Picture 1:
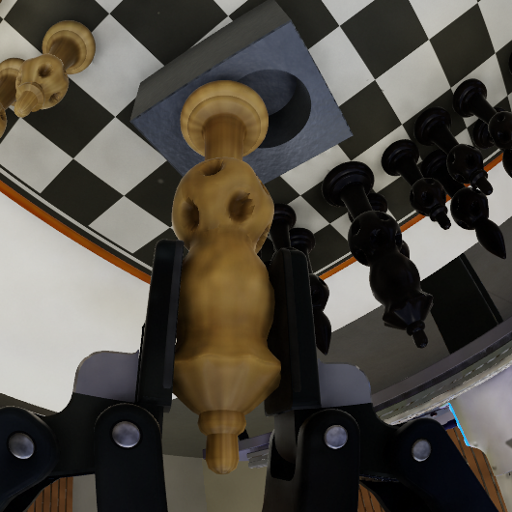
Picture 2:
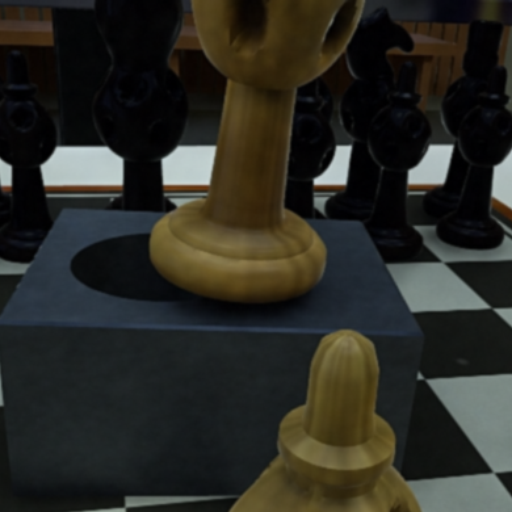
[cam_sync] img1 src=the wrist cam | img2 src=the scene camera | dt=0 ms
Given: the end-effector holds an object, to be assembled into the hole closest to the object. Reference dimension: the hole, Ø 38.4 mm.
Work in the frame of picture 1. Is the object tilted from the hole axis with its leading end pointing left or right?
Right
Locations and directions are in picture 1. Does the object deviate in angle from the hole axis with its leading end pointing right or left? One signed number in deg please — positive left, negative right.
-4.1
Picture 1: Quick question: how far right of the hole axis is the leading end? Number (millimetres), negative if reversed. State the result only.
-17.8
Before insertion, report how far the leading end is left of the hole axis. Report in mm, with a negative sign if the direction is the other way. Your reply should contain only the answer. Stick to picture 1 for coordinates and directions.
17.8
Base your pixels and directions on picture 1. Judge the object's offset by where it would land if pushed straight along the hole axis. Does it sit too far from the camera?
No.
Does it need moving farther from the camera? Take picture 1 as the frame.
Yes.
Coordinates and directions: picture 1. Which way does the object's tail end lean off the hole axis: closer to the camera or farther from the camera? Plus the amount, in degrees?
Closer, 1.5°
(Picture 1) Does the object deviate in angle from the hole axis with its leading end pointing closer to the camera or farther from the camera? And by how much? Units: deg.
Farther, 1.5°
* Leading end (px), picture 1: [224, 118]
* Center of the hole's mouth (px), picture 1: [267, 111]
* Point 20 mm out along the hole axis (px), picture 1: [276, 137]
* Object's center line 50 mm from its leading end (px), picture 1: [224, 204]
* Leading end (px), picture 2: [236, 263]
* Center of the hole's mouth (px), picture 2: [163, 263]
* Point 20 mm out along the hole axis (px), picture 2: [163, 172]
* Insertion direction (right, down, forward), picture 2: [-0.07, 0.90, 0.43]
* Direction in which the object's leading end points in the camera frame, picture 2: [-0.13, 0.87, 0.47]
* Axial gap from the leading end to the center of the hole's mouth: 4.7 mm
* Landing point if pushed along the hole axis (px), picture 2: [235, 285]
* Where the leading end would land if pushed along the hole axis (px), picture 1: [223, 112]
